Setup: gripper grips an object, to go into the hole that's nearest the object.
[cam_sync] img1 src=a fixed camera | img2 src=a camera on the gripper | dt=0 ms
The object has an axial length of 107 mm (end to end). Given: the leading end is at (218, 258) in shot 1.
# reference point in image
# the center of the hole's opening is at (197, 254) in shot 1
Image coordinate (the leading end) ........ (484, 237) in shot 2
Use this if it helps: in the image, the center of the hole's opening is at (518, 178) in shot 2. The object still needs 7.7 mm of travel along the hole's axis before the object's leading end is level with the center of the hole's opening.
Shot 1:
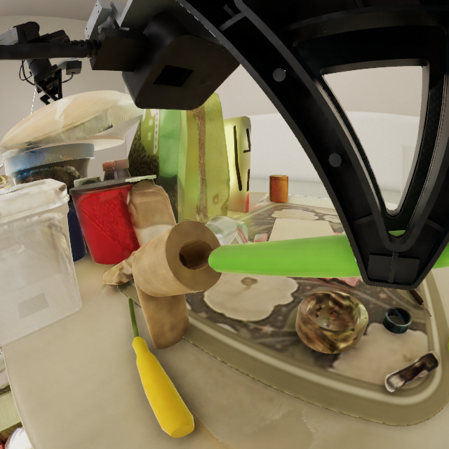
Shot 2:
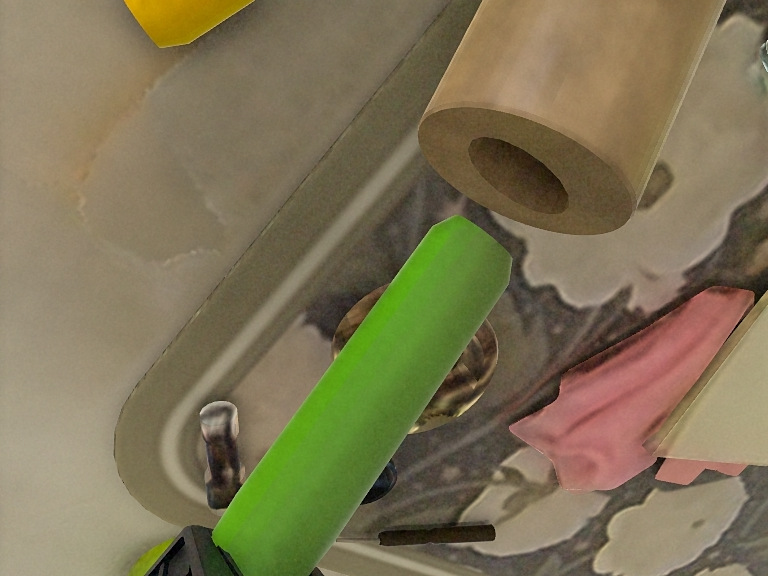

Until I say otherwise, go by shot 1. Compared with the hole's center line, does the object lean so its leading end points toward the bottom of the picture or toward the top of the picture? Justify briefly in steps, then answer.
Leading end at (218, 258)
30 mm back along its center line: (286, 257)
If it were straight, that would be at (281, 236)
The difference has a component of 21.1 px toward the bottom of the picture
At about 3.13 px/mm, that's 21.1 / 3.13 = 6.7 mm
Its rear end leans asin(6.7 / 30) = 13° that way, so its leading end points toward the top of the picture
Answer: up
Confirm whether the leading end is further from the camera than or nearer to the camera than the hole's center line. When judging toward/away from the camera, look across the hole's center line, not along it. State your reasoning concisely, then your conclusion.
Shot 1: leading end at (218, 258), hole at (197, 254)
Shot 2: leading end at (484, 237), hole at (518, 178)
Let g be the gap along the axis, d the offset away from shot 1's camera, and s the offset downward in shot 1
s ≈ 4.4 mm
In shot 1 it looks 7.5 mm out along the axis: 0.63 g + 0.78 d - 0.03 s = 7.5
In shot 2 it looks 9.3 mm out along the axis: 0.91 g + 0.3 d + 0.28 s = 9.3
Solving: g = 7.7 mm, d = 3.6 mm
Answer: further
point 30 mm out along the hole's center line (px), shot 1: (252, 233)
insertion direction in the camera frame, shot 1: [-0.68, 0.32, 0.66]
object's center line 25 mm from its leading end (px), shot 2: (382, 382)
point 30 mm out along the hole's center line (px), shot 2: (422, 381)
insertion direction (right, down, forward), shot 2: [0.44, -0.88, 0.17]
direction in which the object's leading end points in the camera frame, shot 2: [0.57, -0.82, 0.00]
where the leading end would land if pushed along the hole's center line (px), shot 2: (506, 191)
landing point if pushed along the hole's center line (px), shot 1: (206, 262)
